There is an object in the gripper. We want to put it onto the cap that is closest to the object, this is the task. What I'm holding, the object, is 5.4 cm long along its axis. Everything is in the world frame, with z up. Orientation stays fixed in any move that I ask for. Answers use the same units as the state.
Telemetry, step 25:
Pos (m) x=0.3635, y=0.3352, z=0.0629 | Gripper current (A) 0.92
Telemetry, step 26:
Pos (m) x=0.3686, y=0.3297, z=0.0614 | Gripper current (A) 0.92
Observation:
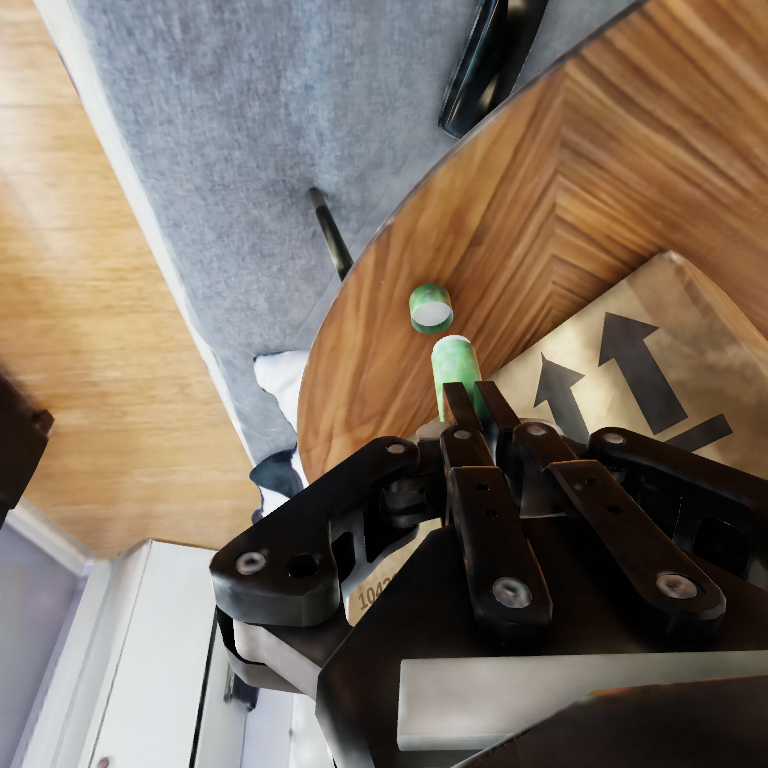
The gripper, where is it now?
x=0.3686, y=0.3297, z=0.0614

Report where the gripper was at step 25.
x=0.3635, y=0.3352, z=0.0629
